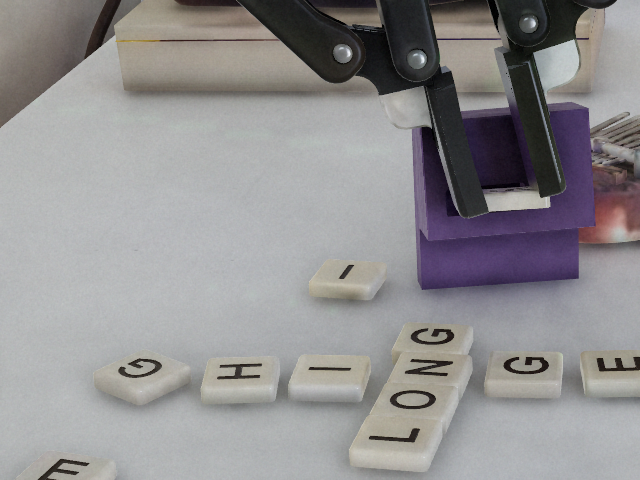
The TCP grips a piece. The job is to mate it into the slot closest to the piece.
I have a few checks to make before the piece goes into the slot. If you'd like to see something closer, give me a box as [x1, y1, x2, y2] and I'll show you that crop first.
[410, 70, 640, 300]
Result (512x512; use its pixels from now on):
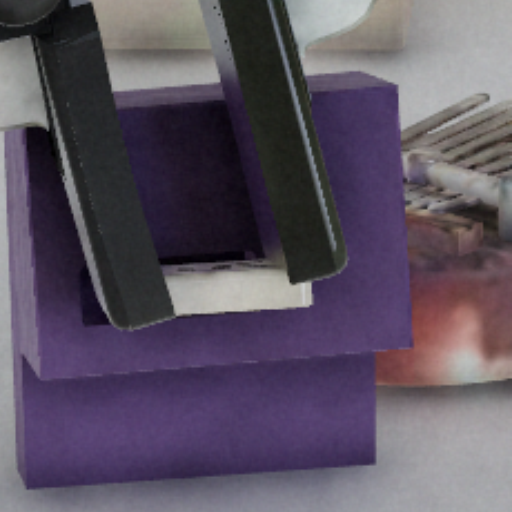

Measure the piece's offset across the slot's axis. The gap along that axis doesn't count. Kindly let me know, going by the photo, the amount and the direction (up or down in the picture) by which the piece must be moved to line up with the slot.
Down, 1.1 mm

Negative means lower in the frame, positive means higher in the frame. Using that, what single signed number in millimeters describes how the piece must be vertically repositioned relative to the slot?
-1.1 mm

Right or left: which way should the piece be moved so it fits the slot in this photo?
left

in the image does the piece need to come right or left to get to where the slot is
left

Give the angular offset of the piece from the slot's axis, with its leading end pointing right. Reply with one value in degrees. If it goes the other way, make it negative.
2

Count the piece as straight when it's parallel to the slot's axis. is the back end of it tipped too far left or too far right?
left

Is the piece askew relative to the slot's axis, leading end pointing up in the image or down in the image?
Down

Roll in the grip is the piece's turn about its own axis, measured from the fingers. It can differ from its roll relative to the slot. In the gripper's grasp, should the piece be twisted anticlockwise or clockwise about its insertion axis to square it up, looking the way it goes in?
Anticlockwise
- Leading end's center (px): [215, 281]
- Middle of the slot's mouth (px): [169, 288]
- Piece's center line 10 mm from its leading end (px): [223, 286]
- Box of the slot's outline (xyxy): [78, 249, 261, 326]
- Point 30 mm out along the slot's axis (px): [202, 318]

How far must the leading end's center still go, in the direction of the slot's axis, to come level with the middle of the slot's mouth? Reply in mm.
Hard to tell from nearly end-on: about 0 to 31 mm. A look from the side would settle it.
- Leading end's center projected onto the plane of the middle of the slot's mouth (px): [212, 278]
